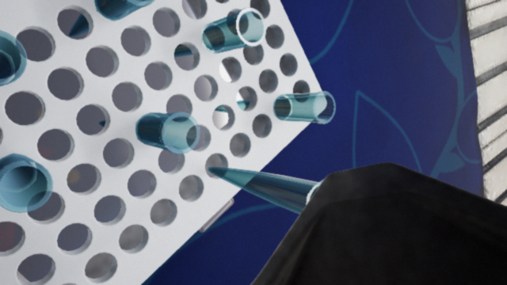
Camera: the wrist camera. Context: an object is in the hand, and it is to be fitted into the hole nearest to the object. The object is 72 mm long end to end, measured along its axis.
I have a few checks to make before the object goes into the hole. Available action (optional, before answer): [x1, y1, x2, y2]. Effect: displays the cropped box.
[150, 120, 270, 240]
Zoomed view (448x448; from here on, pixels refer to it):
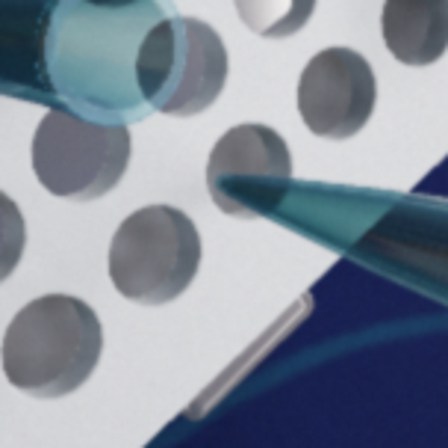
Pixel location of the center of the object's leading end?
(224, 182)
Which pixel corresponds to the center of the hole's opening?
(249, 171)
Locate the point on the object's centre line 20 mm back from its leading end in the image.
(342, 218)
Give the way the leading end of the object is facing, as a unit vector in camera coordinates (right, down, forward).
[-0.50, -0.06, 0.86]
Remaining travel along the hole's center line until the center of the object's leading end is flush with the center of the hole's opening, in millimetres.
0.2 mm
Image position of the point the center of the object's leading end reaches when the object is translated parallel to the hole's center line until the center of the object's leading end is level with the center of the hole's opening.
(222, 182)
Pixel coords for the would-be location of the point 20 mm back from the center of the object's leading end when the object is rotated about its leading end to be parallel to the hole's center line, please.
(365, 215)
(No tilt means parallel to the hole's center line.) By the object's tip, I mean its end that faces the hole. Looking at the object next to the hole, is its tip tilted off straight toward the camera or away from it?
Its tip is tilted off away from the camera.
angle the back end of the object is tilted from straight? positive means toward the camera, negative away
+5°
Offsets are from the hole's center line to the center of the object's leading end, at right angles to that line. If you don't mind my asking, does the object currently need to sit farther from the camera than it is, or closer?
farther
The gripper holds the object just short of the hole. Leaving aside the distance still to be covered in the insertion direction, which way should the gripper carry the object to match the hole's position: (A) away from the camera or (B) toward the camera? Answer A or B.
A
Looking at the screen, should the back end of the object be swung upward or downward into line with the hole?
upward
